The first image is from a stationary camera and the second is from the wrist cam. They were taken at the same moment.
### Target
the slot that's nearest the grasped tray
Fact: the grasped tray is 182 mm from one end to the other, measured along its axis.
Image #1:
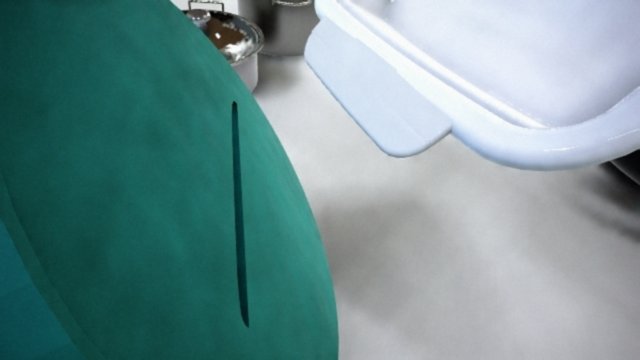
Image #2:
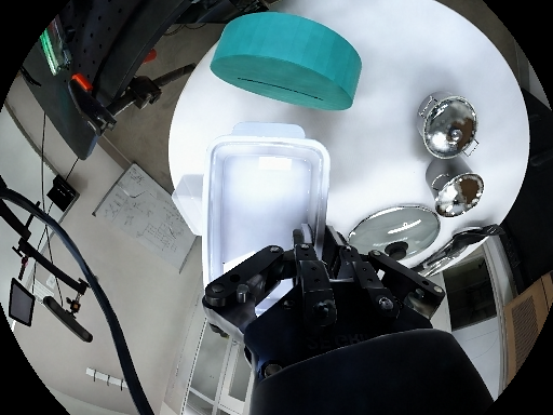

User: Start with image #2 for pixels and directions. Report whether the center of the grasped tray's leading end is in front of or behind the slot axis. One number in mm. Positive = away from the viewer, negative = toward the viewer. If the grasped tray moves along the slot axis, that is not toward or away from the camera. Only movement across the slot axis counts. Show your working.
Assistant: Image #2: leading end at (268,122), slot at (280,87)
Image #1: leading end at (336,100), slot at (237,183)
Let g be the gap along the axis, d the offset away from image #2's camera, and s the offset to the right in image #2
s ≈ -0.8 mm
In image #2 it looks 29.7 mm out along the axis: 0.97 g + 0.26 d = 29.7
In image #1 it looks -7.0 mm across the axis (down is positive): 0.81 d - 0.58 s = -7.0
Solving: g = 33.1 mm, d = -9.2 mm
=> -9.2

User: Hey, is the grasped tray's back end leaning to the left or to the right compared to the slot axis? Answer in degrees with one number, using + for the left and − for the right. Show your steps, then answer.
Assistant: Leading end at (268,122)
50 mm back along its center line: (264,184)
If it were straight, that would be at (252,181)
The difference has a component of 11.6 px to the right
At about 1.25 px/mm, that's 11.6 / 1.25 = 9.3 mm
Its back end leans asin(9.3 / 50) = 11° that way, so its leading end points to the left
=> -11

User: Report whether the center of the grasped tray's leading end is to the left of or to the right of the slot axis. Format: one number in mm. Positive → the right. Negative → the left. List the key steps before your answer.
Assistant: Leading end at (268,122), slot at (280,87)
Gap along the axis ≈ 33.3 mm
Pushed straight in, it lands at (280,84)
Its miss has a component of 1.0 px to the left
Scale that way ≈ 1.22 px/mm
Offset = 1.0 / 1.22 = 0.8 mm
=> -0.8

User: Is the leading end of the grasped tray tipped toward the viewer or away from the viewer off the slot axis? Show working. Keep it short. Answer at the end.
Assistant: If it were straight, the grasped tray would be seen about 85° from end-on
It's seen about 72° from end-on
Its back end leans 85 - 72 = 13° toward the viewer, so its leading end points away from the viewer
=> away

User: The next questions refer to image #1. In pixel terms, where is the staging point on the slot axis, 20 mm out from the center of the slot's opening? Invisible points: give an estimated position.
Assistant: (304,150)

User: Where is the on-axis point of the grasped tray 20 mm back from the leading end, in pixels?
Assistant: (403,35)

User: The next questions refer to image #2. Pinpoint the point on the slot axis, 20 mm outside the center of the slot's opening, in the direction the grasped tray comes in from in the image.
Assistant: (273,108)

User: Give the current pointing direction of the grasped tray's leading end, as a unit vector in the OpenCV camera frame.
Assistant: [0.07, -0.99, -0.10]

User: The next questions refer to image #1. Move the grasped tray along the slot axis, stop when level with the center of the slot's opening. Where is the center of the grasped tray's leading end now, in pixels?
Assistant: (215,162)

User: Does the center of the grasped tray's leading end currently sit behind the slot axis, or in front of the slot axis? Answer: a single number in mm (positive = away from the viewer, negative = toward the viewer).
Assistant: -5.8
